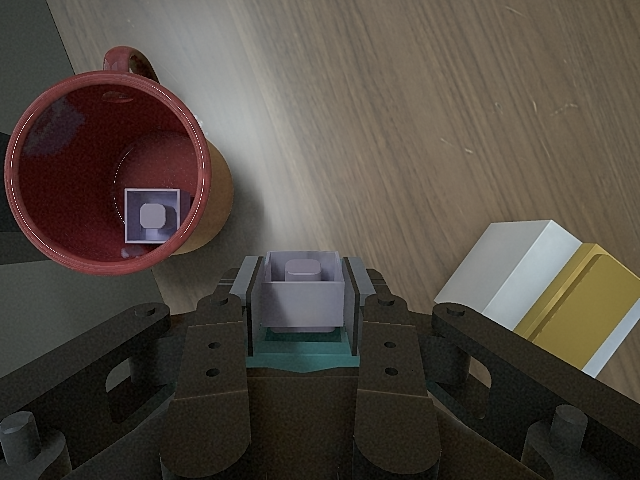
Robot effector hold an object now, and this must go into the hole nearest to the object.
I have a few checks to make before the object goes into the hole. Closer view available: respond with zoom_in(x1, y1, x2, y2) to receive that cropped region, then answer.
zoom_in(180, 220, 370, 410)
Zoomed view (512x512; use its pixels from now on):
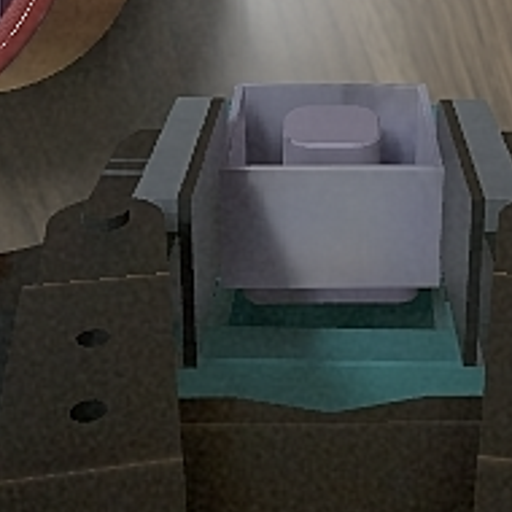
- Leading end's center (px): [331, 257]
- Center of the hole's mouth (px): [332, 267]
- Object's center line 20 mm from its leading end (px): [331, 145]
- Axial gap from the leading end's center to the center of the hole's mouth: 2 mm
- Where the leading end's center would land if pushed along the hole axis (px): [331, 268]
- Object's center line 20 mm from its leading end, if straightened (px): [333, 142]
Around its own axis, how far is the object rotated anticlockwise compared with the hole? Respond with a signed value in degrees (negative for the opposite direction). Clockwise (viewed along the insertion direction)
+2
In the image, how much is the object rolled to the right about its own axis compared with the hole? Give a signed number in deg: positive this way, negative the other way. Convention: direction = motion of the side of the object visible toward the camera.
+2
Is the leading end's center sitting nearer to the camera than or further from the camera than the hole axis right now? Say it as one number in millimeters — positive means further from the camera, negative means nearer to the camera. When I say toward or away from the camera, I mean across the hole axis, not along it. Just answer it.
0
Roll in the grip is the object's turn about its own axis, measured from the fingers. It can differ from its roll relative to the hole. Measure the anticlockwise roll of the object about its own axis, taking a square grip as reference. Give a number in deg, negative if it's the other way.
0
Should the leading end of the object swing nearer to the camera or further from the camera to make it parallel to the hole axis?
Nearer
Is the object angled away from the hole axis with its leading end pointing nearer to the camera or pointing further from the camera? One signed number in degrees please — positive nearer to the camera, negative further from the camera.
-3
